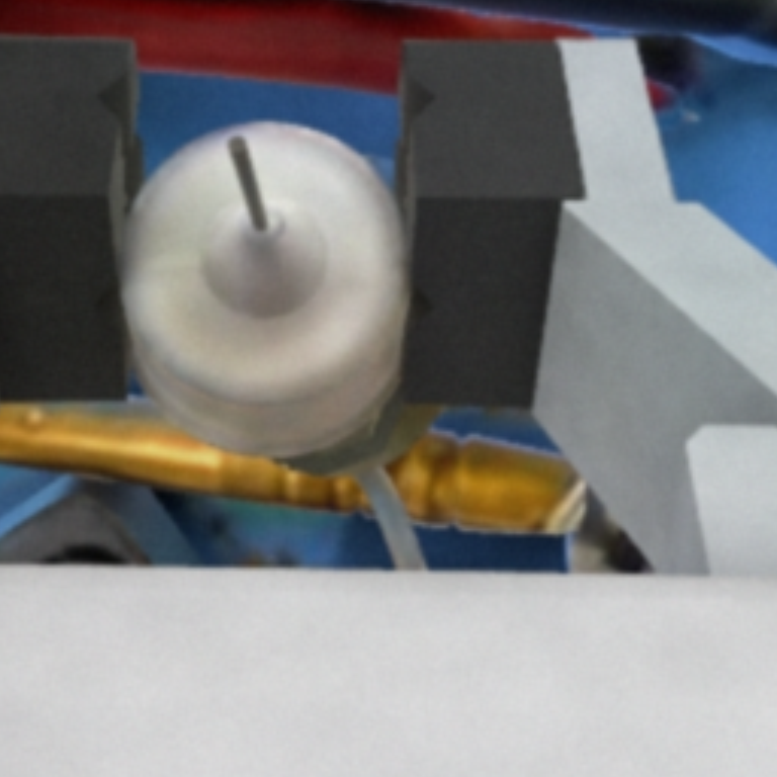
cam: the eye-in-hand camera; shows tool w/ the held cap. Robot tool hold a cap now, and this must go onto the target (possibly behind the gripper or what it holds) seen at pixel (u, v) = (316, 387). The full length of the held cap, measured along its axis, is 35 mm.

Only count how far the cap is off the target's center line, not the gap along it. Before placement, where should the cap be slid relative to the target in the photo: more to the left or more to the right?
It should be slid more to the right.
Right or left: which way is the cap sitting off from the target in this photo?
left
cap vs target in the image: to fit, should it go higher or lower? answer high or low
low
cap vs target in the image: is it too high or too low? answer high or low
high
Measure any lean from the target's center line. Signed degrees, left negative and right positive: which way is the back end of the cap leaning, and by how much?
+5°
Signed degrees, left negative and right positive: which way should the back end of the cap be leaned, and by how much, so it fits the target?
-5°
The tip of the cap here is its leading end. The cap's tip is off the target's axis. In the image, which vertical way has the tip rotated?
Down
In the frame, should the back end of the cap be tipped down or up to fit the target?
down
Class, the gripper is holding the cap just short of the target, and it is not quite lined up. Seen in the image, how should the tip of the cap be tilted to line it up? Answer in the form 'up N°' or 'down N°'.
up 26°
